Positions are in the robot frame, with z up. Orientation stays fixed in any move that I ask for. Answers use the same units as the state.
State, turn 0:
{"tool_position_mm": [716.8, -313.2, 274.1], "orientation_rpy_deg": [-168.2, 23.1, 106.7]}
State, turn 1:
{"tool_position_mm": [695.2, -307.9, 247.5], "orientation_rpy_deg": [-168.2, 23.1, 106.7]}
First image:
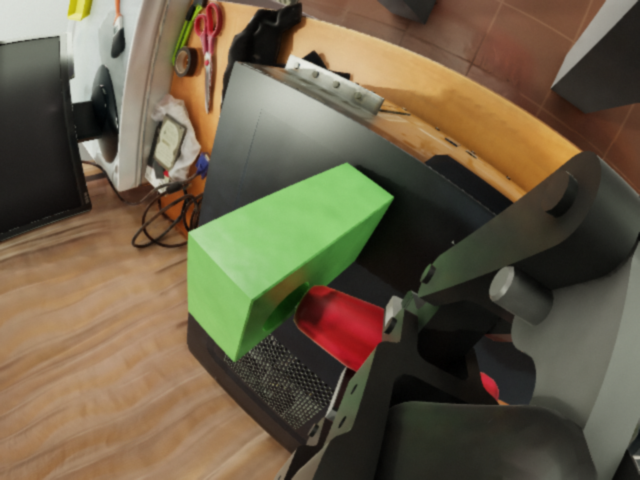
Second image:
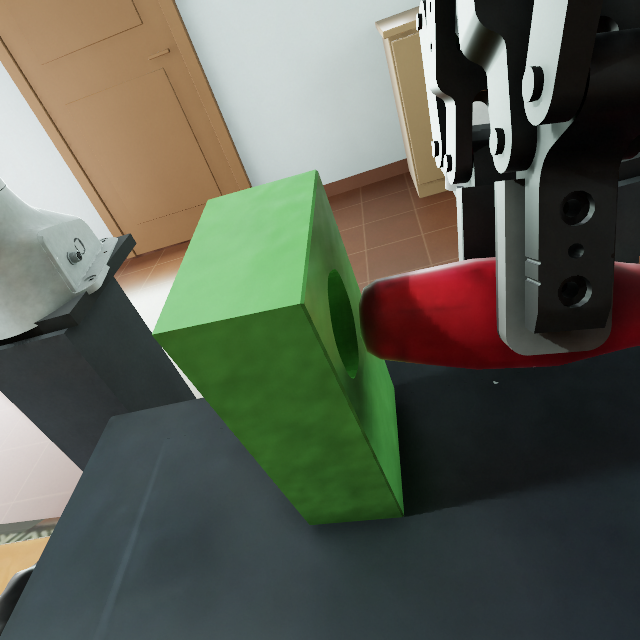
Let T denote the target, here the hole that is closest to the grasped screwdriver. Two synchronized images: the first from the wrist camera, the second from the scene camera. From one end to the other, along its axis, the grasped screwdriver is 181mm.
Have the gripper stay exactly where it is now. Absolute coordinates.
[695.2, -307.9, 247.5]

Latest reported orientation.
[-168.2, 23.1, 106.7]

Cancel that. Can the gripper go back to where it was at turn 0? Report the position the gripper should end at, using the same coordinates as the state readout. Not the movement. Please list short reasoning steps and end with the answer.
Now at [695.2, -307.9, 247.5]
Move by [21.6, -5.3, 26.6]
x: 695.2 + 21.6 = 716.8
y: -307.9 - 5.3 = -313.2
z: 247.5 + 26.6 = 274.1
=> [716.8, -313.2, 274.1]
